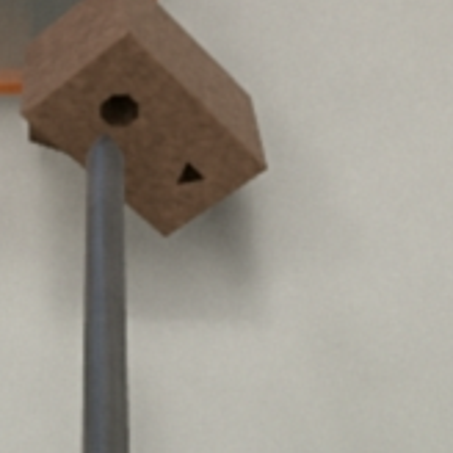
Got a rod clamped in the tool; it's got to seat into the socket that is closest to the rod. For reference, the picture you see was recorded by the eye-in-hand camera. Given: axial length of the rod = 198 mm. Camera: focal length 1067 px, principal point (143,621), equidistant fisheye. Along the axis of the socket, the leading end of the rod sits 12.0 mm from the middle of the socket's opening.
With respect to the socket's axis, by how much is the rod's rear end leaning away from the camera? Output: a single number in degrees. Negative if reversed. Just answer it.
0
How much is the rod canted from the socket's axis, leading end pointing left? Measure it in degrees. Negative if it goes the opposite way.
-1
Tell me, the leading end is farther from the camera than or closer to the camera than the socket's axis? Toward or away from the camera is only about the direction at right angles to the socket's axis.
closer
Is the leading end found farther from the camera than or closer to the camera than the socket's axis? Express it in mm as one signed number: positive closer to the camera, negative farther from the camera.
1.8
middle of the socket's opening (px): (119,110)
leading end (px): (104,138)
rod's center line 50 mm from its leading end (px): (104,332)
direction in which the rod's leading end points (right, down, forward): [-0.03, -0.85, 0.52]
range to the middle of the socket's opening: 20.0 cm
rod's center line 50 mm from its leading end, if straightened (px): (111,333)
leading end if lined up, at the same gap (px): (121,145)
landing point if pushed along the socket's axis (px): (103,103)
